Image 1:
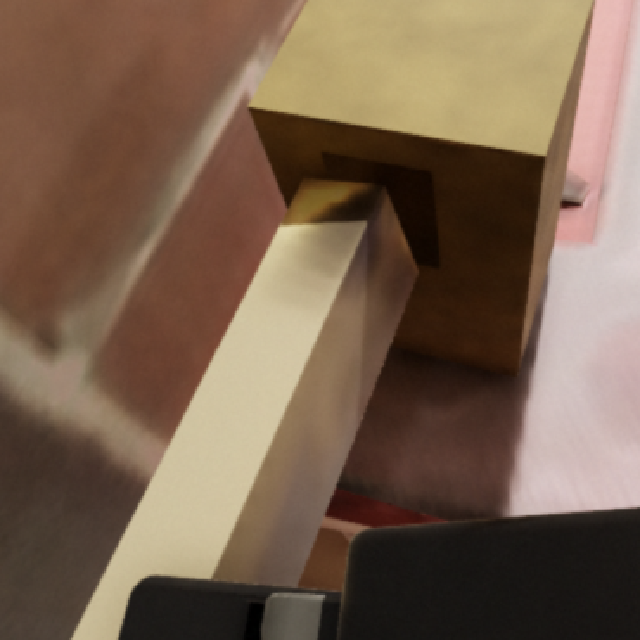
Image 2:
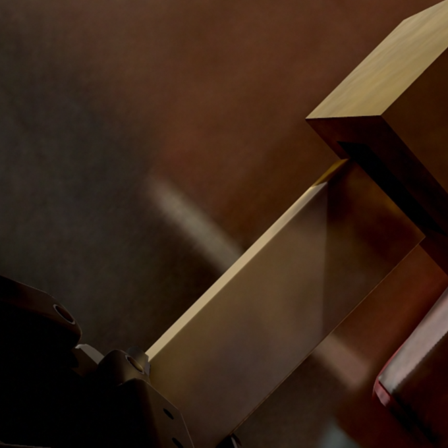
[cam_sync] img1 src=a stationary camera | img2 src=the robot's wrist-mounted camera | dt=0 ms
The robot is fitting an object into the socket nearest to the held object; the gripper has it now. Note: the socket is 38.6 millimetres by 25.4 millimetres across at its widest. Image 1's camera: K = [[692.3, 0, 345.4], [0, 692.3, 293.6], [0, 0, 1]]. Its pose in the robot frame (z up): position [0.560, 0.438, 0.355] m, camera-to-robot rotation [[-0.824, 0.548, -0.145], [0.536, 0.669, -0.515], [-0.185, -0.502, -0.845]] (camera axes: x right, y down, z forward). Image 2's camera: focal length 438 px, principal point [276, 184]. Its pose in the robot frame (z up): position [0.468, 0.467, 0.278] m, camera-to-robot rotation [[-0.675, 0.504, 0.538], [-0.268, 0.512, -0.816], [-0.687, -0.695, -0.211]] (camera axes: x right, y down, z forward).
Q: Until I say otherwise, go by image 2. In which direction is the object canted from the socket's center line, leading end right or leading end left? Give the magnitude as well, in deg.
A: right, 1°

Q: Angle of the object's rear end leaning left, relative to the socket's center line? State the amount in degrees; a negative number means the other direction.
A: 1

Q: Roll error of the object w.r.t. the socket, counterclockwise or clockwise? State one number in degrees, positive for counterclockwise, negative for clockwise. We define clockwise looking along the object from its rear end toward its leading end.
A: 10

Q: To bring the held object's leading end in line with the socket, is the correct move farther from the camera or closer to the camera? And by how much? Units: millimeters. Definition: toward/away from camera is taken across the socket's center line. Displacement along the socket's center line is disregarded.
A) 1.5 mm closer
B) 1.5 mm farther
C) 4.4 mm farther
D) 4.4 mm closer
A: D

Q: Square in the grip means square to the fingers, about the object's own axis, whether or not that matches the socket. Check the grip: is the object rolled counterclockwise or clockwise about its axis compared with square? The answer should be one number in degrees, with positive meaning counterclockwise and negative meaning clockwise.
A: 0

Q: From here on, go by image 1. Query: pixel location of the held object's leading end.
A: [365, 226]

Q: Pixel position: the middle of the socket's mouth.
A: [385, 214]

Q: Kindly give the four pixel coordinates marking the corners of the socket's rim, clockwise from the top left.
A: [320, 151], [432, 171], [440, 269], [348, 248]

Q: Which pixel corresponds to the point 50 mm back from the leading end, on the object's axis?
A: [281, 416]

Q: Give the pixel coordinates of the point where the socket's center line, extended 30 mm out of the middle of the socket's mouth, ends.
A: [340, 323]

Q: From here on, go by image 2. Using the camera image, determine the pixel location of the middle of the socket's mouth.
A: [389, 186]

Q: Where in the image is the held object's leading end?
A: [379, 195]

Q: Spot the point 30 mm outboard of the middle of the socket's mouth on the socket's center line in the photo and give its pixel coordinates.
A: [322, 255]

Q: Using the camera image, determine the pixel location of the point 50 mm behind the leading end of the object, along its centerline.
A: [269, 305]

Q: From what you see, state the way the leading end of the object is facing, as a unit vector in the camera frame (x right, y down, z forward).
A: [0.71, -0.70, 0.04]

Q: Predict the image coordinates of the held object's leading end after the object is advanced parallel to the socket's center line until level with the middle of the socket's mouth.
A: [386, 188]

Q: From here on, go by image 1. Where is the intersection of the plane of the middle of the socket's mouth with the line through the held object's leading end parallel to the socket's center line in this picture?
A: [370, 215]
